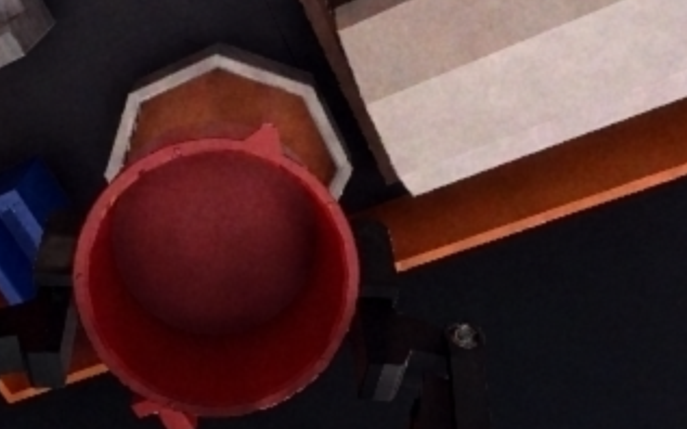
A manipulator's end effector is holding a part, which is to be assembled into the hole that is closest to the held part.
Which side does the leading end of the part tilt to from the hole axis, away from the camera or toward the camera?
away
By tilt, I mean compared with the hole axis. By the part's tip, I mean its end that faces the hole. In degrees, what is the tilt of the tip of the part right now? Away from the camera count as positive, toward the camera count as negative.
+20.2°
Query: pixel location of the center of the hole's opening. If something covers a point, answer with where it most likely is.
[225, 173]
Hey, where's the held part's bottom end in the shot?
[214, 232]
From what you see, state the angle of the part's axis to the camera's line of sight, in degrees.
12.6°
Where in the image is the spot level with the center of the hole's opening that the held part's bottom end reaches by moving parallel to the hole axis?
[225, 172]
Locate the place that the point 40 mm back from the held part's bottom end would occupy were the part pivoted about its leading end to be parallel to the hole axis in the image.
[194, 337]
